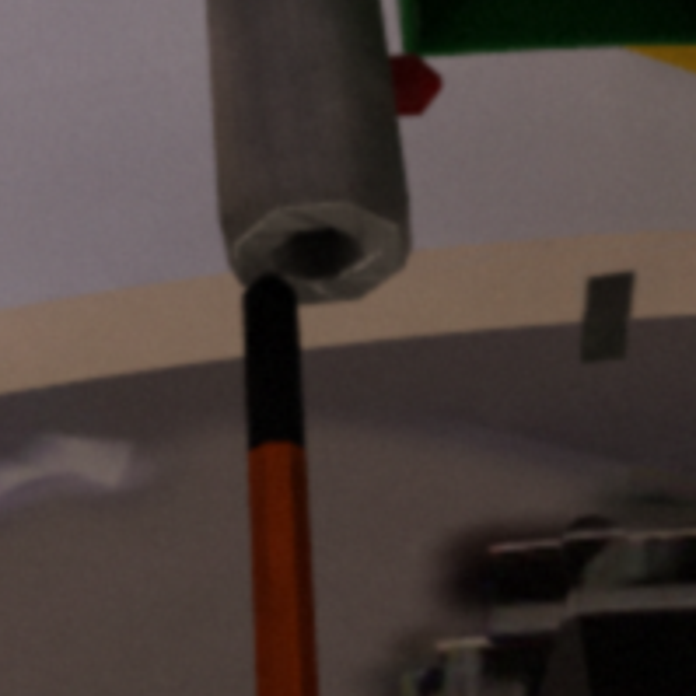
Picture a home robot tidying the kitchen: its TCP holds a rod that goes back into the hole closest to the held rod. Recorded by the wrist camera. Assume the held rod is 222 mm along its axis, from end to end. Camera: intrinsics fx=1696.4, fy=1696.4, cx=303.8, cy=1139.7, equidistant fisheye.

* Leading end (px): [268, 283]
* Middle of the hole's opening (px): [319, 256]
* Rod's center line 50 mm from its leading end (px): [283, 617]
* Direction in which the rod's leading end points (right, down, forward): [-0.04, -0.98, 0.17]
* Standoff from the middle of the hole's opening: 1.0 mm
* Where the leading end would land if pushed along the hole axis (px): [268, 277]
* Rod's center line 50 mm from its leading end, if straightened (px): [294, 619]
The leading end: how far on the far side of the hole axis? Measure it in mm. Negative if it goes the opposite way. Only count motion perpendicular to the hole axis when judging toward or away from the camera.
3.5
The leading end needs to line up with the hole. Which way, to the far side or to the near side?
Near side
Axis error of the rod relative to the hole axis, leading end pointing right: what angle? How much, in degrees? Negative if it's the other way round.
1
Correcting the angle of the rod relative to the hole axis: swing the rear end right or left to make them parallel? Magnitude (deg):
Right, 1°
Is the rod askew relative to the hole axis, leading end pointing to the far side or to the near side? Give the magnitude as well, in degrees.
Far side, 1°
